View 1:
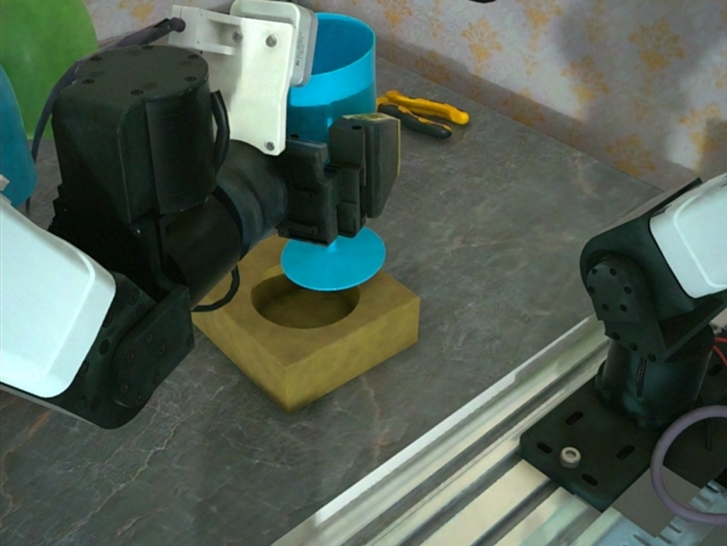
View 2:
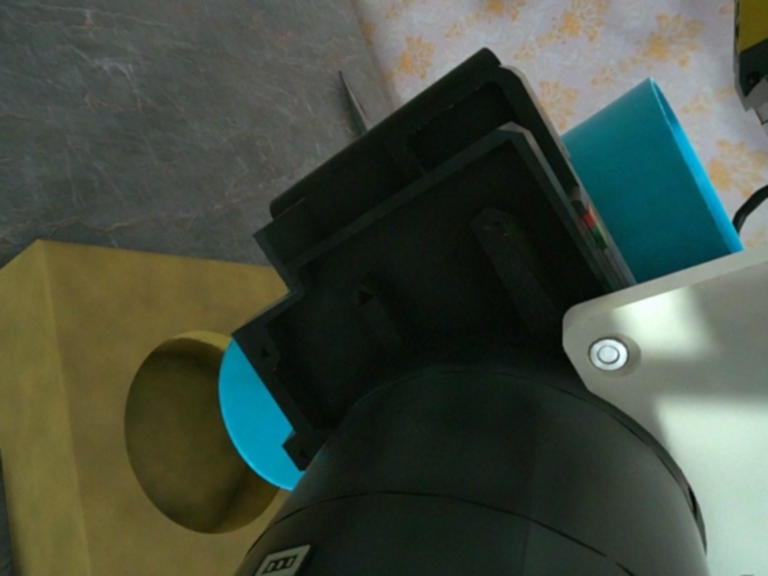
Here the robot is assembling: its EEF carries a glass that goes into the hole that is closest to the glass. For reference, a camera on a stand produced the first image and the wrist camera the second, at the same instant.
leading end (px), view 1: (333, 255)
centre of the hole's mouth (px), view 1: (305, 292)
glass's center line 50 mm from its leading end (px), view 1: (326, 199)
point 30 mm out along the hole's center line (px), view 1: (304, 259)
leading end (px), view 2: (296, 396)
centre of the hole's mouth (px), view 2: (218, 425)
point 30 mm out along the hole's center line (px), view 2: (272, 406)
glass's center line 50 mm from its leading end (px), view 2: (384, 361)
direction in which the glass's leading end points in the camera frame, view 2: [-0.74, 0.37, 0.56]
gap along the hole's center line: 18.2 mm
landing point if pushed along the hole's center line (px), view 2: (266, 407)
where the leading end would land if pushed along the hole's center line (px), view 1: (333, 275)

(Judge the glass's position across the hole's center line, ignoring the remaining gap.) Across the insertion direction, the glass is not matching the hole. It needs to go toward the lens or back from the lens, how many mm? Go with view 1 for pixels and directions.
Toward the lens, 19.1 mm.

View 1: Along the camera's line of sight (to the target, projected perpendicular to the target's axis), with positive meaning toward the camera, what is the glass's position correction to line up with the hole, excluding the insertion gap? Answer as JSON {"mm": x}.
{"mm": 19.1}

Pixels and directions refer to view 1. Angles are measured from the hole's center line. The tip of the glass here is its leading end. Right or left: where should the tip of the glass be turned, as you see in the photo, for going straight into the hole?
left

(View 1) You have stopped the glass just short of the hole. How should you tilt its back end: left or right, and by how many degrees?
Right, 5°

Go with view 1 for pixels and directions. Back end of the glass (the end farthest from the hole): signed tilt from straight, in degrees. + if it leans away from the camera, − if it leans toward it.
-3°

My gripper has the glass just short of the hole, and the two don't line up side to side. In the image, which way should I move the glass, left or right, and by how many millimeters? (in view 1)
Left, 20.2 mm

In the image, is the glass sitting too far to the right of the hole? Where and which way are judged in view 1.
Yes

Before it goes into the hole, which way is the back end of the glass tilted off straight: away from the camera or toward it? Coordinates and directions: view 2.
The back end is tilted 6° toward the camera.

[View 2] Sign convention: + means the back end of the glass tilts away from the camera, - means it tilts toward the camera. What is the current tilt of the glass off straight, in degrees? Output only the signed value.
-6

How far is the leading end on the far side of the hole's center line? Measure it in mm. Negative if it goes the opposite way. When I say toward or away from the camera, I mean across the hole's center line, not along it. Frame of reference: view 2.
27.8

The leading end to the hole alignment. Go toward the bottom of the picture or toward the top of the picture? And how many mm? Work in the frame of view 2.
down, 0.3 mm
